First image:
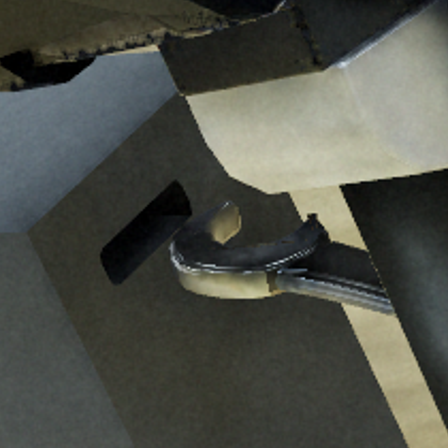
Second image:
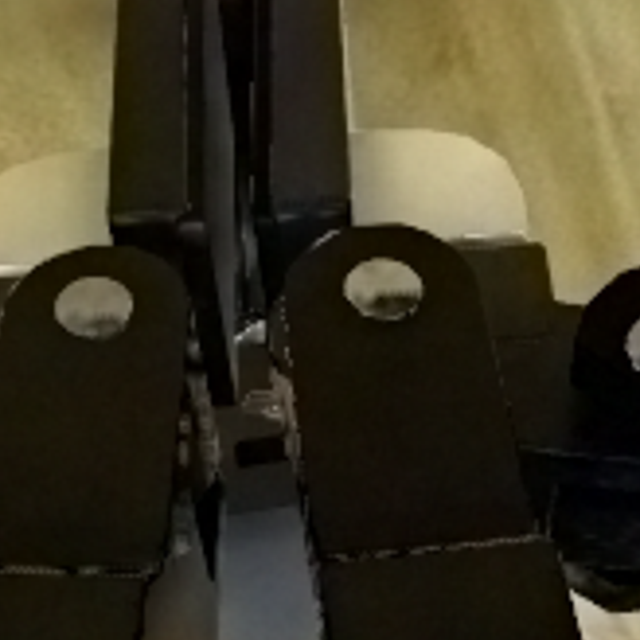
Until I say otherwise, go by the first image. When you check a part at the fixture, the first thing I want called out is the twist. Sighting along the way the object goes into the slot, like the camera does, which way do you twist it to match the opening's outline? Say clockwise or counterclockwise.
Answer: counterclockwise
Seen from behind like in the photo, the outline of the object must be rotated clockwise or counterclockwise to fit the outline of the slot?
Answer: counterclockwise
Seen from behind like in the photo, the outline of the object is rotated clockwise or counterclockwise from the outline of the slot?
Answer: clockwise
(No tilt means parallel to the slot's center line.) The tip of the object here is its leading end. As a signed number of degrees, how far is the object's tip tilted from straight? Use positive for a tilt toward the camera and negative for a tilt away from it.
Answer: +4°
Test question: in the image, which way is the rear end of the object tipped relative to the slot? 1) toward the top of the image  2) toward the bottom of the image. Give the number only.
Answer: 2
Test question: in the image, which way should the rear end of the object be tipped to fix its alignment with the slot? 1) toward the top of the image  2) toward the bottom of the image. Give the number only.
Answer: 1
